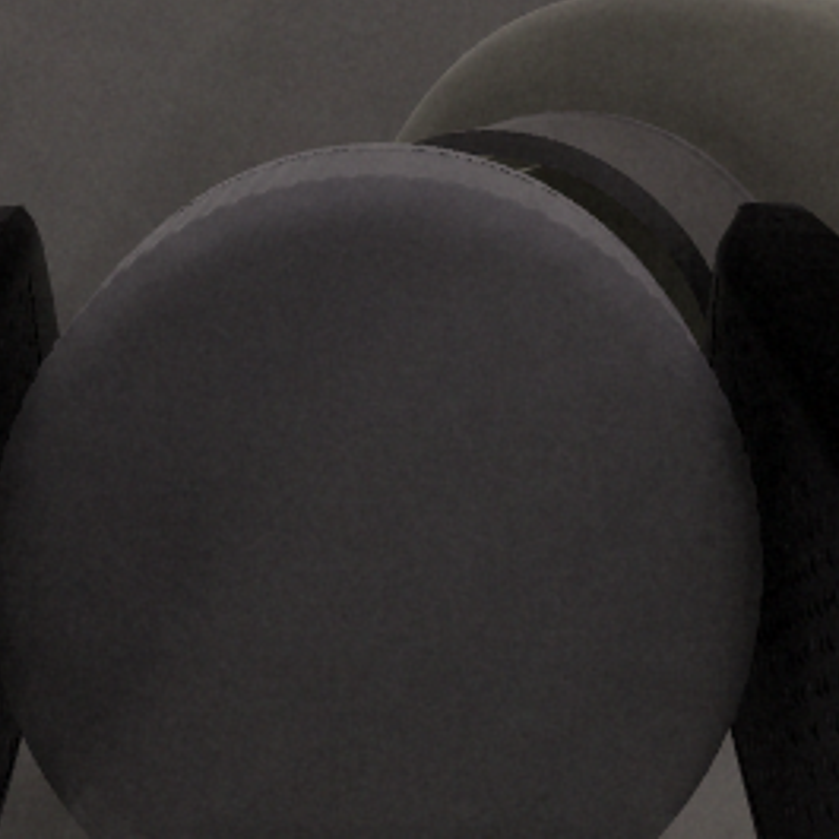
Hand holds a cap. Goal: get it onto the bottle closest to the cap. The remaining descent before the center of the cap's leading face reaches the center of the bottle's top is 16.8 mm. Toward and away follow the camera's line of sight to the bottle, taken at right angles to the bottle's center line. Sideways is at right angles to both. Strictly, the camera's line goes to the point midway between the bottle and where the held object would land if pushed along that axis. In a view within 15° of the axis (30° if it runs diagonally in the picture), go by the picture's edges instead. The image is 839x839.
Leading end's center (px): (381,485)
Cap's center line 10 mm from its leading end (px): (377,532)
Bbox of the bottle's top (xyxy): [261, 130, 747, 652]
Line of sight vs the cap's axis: 14°
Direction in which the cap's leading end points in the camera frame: [0.00, 0.03, 1.00]
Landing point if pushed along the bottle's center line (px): (484,429)
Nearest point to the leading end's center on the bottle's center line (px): (390,438)
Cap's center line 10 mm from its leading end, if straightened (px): (306,525)

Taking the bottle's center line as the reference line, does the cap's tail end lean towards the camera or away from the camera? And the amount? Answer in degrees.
19° towards

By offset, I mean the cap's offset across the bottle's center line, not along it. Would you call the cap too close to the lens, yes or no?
No

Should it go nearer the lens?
Yes

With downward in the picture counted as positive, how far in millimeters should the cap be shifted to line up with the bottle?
-2.1 mm
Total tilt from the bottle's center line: 22°
